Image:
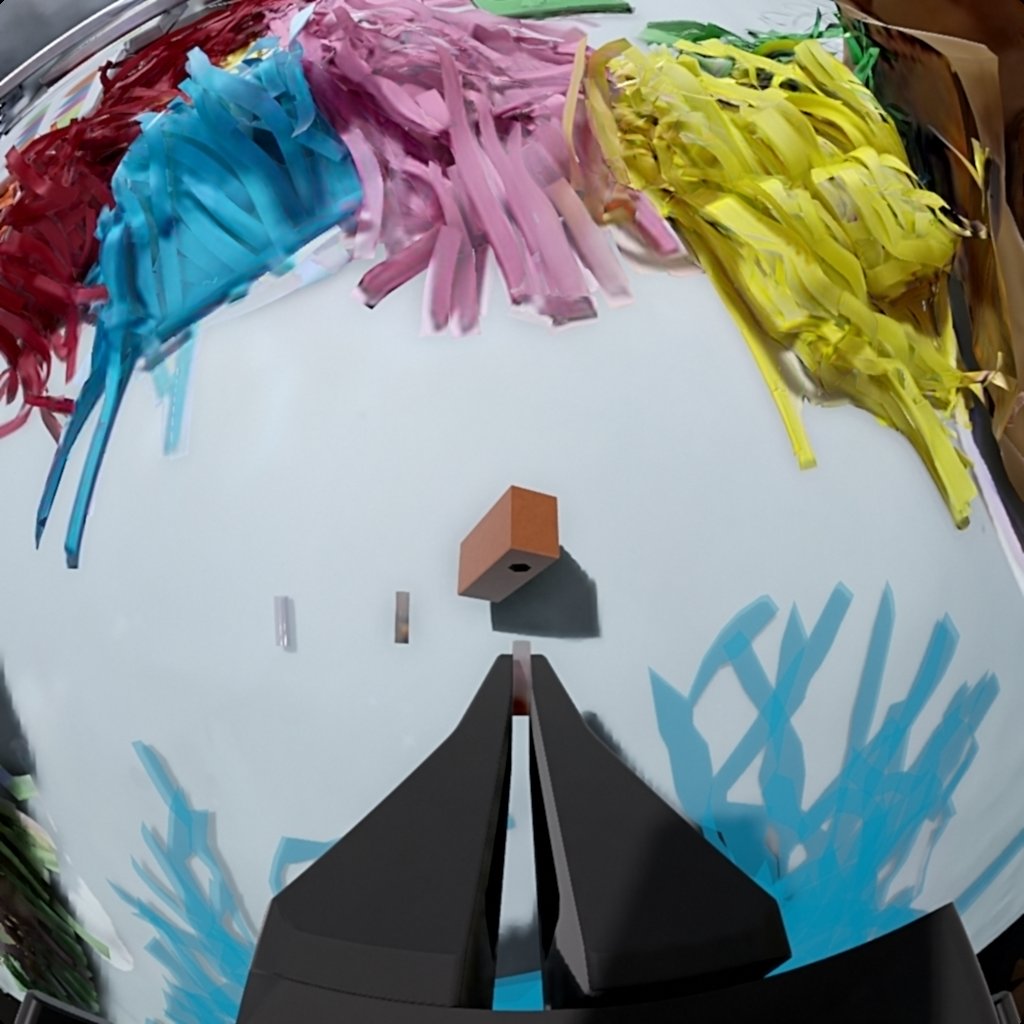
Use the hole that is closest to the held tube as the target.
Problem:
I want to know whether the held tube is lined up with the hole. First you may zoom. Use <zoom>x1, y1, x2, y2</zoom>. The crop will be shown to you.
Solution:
<zoom>370, 530, 640, 800</zoom>
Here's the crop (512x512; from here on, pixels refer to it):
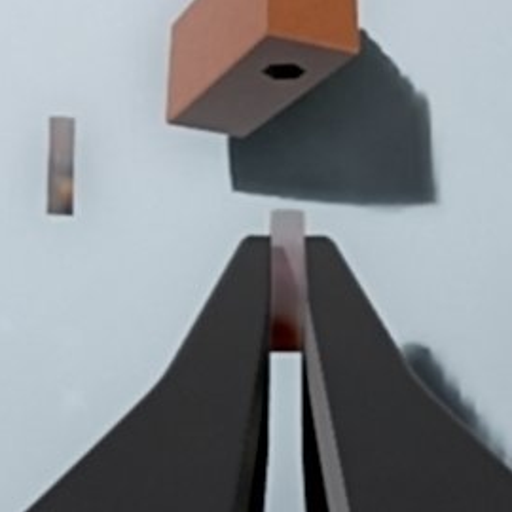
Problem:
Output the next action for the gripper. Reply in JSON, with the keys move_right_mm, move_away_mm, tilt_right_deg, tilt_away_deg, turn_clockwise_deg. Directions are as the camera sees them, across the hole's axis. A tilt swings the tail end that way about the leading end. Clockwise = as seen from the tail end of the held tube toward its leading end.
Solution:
{"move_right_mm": -0.5, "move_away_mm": -2.3, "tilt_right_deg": 0, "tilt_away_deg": -6, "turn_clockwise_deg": 0}
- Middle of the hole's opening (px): (283, 71)
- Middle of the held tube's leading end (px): (287, 211)
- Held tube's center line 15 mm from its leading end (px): (286, 337)
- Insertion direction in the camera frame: [0.01, -0.87, 0.50]
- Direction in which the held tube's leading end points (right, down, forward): [0.01, -0.92, 0.40]
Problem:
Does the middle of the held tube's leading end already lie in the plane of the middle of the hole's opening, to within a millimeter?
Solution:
No
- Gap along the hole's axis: 17.3 mm
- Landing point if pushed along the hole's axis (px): (287, 79)
